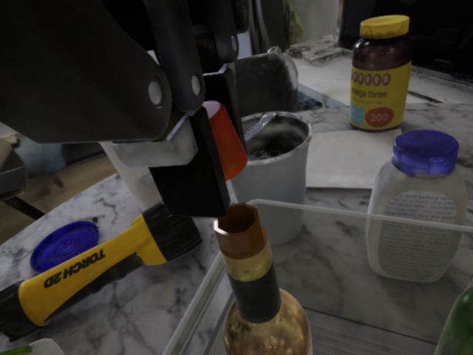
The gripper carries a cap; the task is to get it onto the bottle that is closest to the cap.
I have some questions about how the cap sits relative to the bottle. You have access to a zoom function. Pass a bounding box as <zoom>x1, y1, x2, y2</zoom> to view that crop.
<zoom>140, 130, 290, 280</zoom>
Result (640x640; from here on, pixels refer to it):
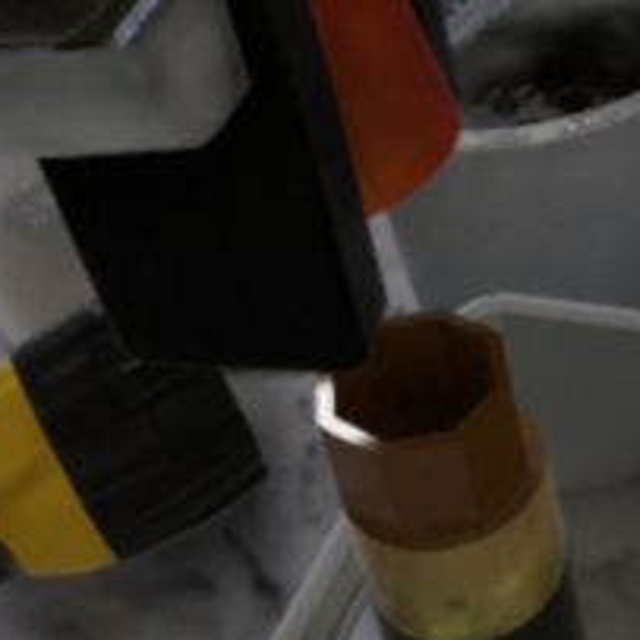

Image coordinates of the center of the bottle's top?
[411, 378]

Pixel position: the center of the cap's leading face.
[331, 160]

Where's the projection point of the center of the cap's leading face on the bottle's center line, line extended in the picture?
[362, 190]

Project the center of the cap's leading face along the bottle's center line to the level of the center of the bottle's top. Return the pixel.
[381, 344]

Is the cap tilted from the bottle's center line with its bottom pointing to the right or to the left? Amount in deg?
6° right

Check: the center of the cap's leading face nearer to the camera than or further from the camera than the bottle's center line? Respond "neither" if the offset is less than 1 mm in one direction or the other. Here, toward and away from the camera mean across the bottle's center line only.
Further

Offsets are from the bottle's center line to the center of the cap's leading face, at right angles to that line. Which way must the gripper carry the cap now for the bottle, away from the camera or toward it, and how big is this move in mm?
Toward the camera, 5.6 mm.

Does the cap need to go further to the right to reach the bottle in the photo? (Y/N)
Y

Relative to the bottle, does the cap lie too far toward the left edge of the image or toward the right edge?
It lies too far toward the left edge.

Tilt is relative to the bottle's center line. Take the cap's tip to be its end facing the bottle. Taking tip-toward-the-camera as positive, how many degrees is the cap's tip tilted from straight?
4 degrees
